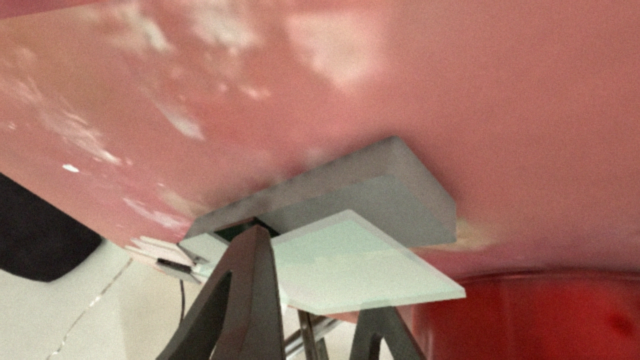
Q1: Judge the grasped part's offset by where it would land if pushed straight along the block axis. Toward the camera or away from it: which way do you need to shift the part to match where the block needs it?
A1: Away
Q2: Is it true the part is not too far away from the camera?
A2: Yes
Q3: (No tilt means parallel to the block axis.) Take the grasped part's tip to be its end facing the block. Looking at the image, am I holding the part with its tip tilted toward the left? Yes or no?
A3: Yes
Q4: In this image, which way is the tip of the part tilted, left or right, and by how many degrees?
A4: Left, 10 degrees
